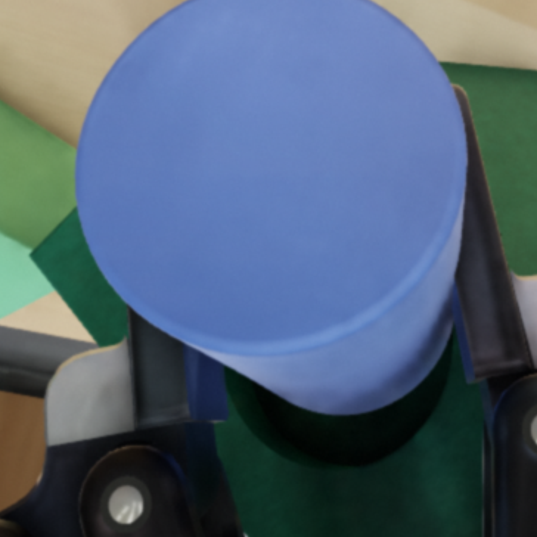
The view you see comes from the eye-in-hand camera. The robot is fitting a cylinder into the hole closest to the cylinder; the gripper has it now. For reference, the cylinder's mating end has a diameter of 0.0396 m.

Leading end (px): (342, 295)
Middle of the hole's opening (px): (332, 337)
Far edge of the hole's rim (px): (228, 297)
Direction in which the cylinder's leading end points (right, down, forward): [0.07, 0.40, 0.91]
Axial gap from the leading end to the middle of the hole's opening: 8 mm
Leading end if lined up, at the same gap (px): (320, 334)
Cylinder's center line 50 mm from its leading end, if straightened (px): (233, 244)
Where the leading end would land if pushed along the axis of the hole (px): (354, 300)

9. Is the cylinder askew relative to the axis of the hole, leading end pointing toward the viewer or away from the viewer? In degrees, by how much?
Away, 8°

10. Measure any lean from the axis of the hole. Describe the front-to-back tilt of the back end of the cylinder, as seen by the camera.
Leaning toward the camera

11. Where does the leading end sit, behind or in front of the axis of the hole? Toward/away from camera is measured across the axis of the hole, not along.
In front

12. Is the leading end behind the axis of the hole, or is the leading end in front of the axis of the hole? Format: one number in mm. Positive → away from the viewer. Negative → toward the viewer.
-1

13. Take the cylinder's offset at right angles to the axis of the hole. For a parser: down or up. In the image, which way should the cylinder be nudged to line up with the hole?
down

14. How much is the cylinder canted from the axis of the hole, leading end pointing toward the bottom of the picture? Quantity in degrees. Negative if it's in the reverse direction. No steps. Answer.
8
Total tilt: 11°
